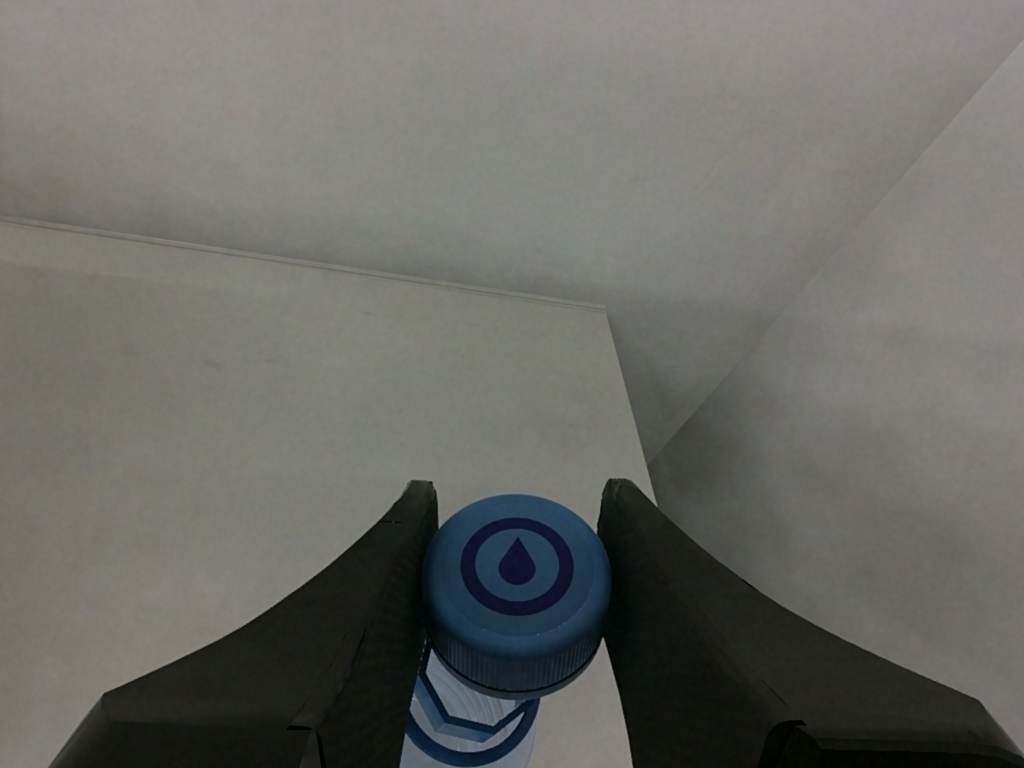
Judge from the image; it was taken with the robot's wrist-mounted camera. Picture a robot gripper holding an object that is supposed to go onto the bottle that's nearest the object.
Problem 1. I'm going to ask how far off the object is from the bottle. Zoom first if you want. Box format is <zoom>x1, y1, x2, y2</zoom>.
<zoom>270, 388, 650, 768</zoom>
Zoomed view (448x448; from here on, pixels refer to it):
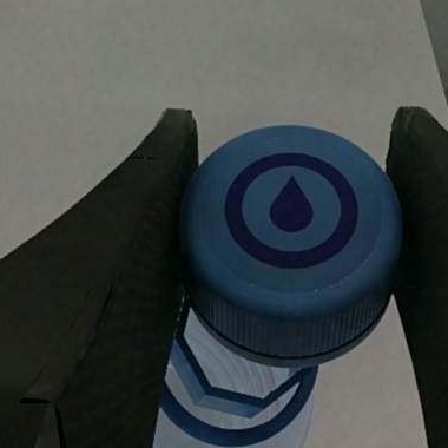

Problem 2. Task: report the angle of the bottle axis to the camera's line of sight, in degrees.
19°

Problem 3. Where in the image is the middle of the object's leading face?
(288, 259)

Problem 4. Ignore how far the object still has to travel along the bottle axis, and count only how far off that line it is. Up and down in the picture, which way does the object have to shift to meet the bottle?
Down

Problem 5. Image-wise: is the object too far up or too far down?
Too far up

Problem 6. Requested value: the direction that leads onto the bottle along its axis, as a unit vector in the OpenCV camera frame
[-0.28, 0.61, 0.74]

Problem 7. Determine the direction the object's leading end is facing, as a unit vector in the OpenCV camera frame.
[-0.02, 0.77, 0.63]

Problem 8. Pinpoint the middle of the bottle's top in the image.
(249, 323)

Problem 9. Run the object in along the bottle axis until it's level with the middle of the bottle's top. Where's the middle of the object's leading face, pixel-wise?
(251, 302)

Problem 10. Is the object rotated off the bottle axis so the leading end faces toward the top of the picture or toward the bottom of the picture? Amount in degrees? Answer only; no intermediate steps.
down, 11°

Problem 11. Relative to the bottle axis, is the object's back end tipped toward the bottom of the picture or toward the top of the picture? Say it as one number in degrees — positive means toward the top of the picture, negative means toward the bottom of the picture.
+11

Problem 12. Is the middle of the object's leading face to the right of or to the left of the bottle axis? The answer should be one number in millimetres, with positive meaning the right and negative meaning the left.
0

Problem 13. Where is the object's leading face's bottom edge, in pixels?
(289, 369)

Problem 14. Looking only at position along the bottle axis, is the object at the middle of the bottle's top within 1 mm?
no

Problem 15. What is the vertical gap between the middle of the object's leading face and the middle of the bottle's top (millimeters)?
23 mm

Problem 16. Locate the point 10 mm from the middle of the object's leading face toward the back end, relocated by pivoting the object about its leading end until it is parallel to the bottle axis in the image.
(309, 235)

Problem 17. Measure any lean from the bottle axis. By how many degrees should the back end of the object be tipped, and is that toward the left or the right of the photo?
14°, toward the right.
